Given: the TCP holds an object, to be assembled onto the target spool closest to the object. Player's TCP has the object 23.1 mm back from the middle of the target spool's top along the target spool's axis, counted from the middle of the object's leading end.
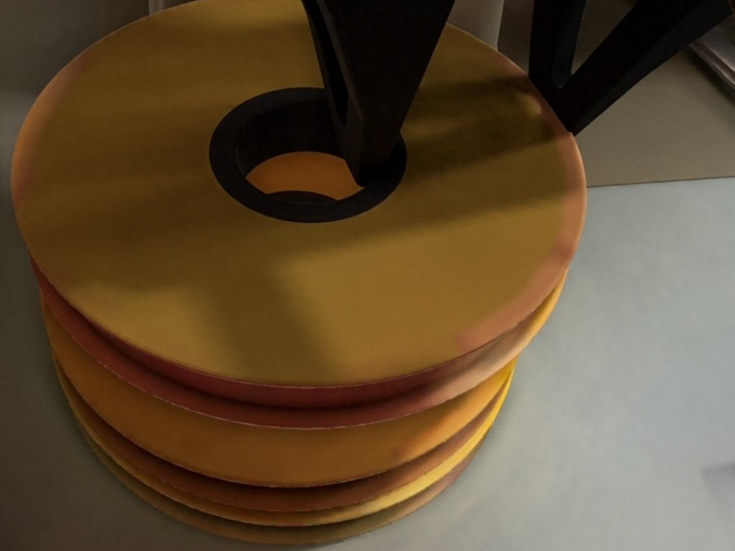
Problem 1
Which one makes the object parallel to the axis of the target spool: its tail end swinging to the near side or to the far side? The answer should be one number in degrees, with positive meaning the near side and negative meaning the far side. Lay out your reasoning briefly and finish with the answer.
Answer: Lower end at [308, 199]
10 mm back along its center line: [308, 168]
If it were straight, that would be at [309, 171]
The difference has a component of 3.0 px to the far side
At about 3.45 px/mm, that's 3.0 / 3.45 = 0.9 mm
Its tail end leans asin(0.9 / 10) = 5° that way, so its lower end points to the near side
Answer: 5

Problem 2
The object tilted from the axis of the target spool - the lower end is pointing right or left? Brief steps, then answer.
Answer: Lower end at [308, 199]
10 mm back along its center line: [308, 168]
If it were straight, that would be at [309, 171]
The difference has a component of 1.3 px left
At about 4.56 px/mm, that's 1.3 / 4.56 = 0.3 mm
Its tail end leans asin(0.3 / 10) = 2° that way, so its lower end points right
Answer: Right

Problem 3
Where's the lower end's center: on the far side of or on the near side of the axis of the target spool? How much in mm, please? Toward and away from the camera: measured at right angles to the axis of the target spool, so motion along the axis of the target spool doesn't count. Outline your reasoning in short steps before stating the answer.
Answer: Lower end at [308, 199], target spool at [296, 255]
Gap along the axis ≈ 23.1 mm
Pushed straight on, it lands at [305, 257]
Its miss has a component of 1.8 px to the near side
Scale that way ≈ 3.25 px/mm
Offset = 1.8 / 3.25 = 0.6 mm
Answer: 0.6 mm to the near side

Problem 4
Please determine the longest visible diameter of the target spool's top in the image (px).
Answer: 493

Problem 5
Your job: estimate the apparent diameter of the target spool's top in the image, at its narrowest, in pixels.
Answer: 396

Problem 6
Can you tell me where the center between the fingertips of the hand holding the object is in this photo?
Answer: [453, 149]

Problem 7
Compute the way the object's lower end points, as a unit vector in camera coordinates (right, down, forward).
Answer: [-0.10, 0.63, 0.77]

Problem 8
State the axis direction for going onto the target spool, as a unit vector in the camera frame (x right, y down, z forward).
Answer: [-0.13, 0.56, 0.82]
